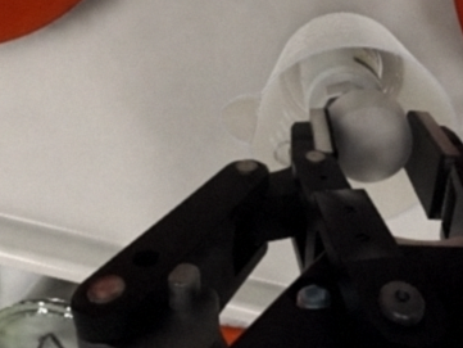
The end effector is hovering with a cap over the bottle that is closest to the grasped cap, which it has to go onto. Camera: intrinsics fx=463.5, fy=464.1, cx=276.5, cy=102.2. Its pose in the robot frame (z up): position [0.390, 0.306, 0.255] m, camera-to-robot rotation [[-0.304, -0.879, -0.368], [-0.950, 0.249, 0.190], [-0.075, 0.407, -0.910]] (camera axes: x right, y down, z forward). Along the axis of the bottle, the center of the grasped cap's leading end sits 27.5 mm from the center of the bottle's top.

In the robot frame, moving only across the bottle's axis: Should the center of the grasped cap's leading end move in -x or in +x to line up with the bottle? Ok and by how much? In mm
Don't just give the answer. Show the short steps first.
Move right ≈ -6.1 mm, along [-0.09, -1.00, 0.00]
Move away from the camera ≈ 7.3 mm, along [-1.00, 0.09, 0.00]
x: -6.1 × -0.09 + 7.3 × -1.0 = -6.8 mm
Answer: 6.8 mm -x
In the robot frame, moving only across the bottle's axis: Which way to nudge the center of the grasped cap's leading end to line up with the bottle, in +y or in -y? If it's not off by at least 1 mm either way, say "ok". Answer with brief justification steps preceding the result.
Move right ≈ -6.1 mm, along [-0.09, -1.00, 0.00]
Move away from the camera ≈ 7.3 mm, along [-1.00, 0.09, 0.00]
y: -6.1 × -1.0 + 7.3 × 0.09 = 6.8 mm
Answer: +y
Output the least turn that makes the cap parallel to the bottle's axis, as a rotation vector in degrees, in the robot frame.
[-5, -2, 0]
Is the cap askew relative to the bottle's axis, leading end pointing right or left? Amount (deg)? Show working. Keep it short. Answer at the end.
Leading end at (363, 130)
10 mm back along its center line: (368, 142)
If it were straight, that would be at (366, 143)
The difference has a component of 2.2 px right
At about 2.92 px/mm, that's 2.2 / 2.92 = 0.8 mm
Its tail end leans asin(0.8 / 10) = 5° that way, so its leading end points left
Answer: 5° left
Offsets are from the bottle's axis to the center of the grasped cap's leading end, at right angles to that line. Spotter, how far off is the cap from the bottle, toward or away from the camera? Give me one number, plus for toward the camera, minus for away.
+7.3 mm
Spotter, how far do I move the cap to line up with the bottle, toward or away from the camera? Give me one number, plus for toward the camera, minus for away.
-7.3 mm
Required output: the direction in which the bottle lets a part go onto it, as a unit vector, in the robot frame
[0.00, 0.00, -1.00]
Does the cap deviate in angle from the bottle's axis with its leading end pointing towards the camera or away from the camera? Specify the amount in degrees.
3° away
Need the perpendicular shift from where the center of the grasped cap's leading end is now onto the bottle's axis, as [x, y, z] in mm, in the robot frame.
[-6.7, 6.7, 0.0]
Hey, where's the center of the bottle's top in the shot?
(345, 118)
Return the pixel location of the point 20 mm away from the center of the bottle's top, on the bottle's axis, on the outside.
(349, 140)
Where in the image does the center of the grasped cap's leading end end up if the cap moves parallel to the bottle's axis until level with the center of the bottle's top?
(357, 100)
